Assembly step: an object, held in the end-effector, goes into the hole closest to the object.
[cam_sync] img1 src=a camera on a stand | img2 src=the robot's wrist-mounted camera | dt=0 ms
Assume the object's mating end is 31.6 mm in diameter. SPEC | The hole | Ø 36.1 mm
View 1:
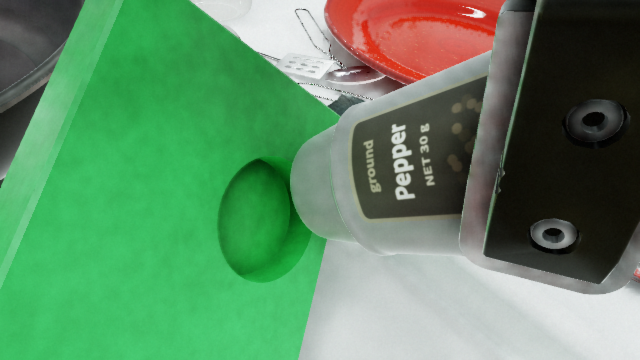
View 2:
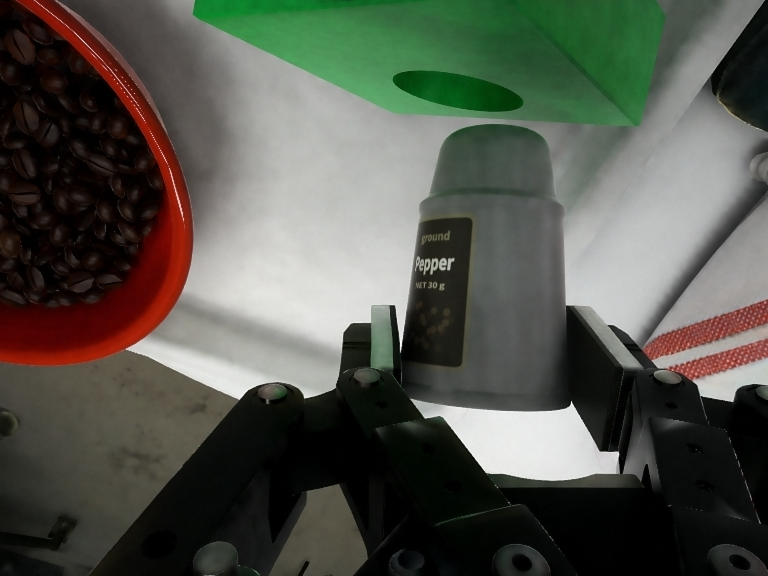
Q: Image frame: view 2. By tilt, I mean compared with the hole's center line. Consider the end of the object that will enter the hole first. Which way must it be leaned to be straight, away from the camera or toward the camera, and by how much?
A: Toward the camera, 6°
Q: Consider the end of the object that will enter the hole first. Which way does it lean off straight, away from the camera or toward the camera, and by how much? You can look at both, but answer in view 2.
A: Away from the camera, 6°
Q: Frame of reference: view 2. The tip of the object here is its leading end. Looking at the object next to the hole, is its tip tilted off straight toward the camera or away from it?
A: Its tip is tilted off away from the camera.
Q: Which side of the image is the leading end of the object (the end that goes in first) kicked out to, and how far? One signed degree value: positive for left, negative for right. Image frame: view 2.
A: 9°
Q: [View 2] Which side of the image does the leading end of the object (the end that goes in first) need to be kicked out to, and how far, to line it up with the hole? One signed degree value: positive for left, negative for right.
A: -9°
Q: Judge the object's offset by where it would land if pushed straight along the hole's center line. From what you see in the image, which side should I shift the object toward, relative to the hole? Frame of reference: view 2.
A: The left
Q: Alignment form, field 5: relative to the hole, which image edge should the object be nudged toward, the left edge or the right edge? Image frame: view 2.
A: Left edge
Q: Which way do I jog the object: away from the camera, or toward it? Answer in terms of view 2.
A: away
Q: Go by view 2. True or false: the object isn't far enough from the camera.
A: True
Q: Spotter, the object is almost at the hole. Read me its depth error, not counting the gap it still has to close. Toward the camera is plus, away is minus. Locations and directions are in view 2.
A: +1.3 mm
